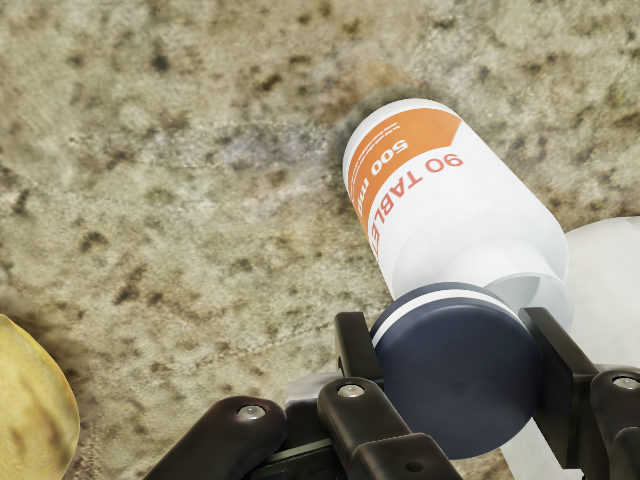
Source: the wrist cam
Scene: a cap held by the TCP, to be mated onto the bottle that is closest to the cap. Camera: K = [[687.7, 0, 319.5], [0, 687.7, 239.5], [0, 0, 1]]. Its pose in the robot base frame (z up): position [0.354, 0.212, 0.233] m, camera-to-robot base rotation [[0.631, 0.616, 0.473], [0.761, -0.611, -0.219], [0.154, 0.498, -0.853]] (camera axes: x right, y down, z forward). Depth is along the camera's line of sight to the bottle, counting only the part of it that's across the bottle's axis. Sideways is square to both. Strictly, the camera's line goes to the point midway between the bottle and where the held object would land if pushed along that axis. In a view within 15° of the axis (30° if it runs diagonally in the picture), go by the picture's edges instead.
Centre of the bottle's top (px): x=514, y=324
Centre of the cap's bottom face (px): x=444, y=357
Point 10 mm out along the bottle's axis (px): x=530, y=350
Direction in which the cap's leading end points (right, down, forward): [-0.03, -0.31, 0.95]
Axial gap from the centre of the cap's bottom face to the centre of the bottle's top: 5.5 mm
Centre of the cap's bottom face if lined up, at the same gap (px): x=522, y=338
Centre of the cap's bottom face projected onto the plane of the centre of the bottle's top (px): x=437, y=342
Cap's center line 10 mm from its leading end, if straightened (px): x=458, y=384
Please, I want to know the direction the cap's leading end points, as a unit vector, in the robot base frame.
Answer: [0.24, -0.04, -0.97]
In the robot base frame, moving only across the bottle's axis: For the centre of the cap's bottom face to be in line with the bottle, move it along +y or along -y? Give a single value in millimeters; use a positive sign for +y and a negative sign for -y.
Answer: 17.2
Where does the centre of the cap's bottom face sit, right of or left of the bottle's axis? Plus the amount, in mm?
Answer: 18.7 mm left
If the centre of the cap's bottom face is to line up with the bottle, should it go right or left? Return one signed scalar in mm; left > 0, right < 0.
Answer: -18.7
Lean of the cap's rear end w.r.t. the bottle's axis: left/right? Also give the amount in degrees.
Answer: 0 deg
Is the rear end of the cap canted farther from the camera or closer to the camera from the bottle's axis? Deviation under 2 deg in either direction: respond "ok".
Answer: Closer
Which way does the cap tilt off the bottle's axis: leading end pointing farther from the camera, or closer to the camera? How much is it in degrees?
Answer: 14 deg farther
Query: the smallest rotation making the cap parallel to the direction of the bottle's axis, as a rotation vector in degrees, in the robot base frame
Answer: [3, 14, 0]
